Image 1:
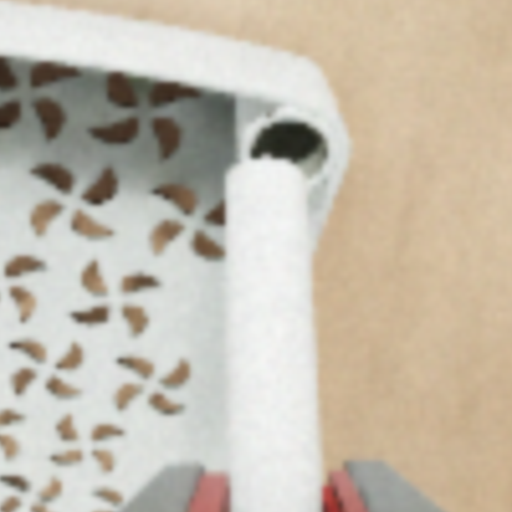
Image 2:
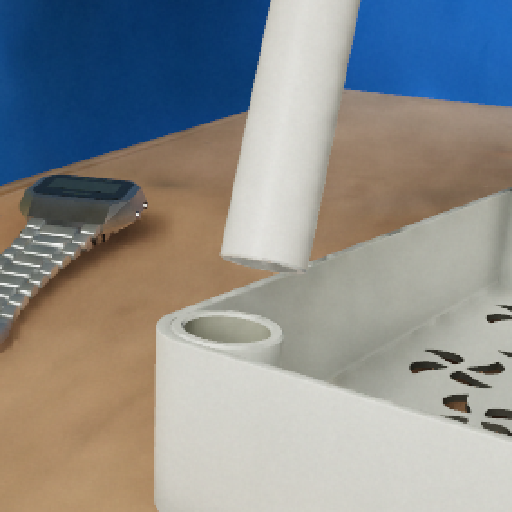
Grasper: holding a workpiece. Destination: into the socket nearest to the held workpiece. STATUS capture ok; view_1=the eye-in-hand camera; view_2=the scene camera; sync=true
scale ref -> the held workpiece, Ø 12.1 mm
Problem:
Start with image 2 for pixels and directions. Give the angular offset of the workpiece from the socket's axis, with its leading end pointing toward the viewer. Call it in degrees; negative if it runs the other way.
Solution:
21
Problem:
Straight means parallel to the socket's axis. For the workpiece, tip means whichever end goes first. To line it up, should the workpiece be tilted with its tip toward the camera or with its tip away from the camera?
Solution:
Tilt it 21° with its tip away from the camera.
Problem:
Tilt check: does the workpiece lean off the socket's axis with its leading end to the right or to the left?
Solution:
left
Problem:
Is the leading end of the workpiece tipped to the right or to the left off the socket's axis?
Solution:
left
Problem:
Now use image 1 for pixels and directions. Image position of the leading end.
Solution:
[264, 182]
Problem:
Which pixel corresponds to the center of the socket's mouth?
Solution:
[289, 154]
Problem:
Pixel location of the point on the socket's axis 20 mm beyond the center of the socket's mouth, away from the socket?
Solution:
[297, 211]
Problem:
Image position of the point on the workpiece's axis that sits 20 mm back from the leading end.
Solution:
[268, 286]
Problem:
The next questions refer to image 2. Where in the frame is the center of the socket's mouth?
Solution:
[227, 327]
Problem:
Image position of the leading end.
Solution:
[263, 265]
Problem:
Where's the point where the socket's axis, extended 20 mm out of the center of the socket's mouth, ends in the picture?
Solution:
[239, 187]
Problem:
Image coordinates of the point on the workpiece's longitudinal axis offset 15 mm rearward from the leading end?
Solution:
[284, 159]
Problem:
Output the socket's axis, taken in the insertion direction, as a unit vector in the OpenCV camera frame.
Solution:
[-0.07, 0.94, 0.33]
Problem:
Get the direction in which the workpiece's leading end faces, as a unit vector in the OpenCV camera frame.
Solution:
[-0.19, 0.98, -0.04]
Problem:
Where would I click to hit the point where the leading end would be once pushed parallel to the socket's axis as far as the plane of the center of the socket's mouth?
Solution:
[257, 331]
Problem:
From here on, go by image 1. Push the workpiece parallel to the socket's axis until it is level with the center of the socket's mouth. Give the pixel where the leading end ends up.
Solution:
[262, 156]
